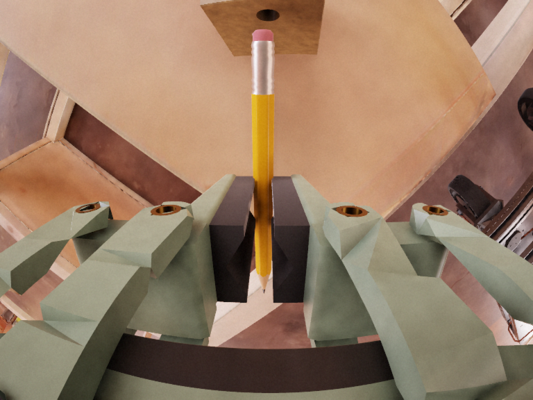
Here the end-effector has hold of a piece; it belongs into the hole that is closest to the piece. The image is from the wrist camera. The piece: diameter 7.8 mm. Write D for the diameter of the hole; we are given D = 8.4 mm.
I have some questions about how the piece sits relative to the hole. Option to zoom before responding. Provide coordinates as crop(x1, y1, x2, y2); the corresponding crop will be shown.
crop(190, 0, 340, 150)
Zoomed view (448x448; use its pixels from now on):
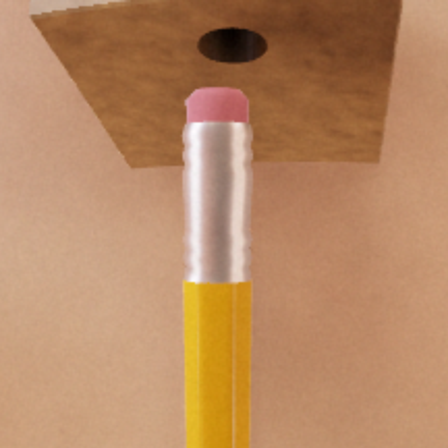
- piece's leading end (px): (217, 90)
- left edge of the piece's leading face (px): (186, 90)
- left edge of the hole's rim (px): (197, 45)
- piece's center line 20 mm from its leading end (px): (217, 261)
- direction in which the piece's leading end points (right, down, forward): [0.00, -0.86, -0.52]
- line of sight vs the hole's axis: 56.4 degrees
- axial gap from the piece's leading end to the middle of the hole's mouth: 9.8 mm
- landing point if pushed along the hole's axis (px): (219, 21)
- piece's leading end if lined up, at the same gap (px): (231, 112)
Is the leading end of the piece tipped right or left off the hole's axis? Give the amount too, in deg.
1.1 degrees left
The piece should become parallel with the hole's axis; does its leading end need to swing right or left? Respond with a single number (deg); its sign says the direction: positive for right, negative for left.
1.1
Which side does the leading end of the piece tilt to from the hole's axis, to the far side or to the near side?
near side
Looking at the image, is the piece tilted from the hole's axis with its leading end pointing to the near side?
yes
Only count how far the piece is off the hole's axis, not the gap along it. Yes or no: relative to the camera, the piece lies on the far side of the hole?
No
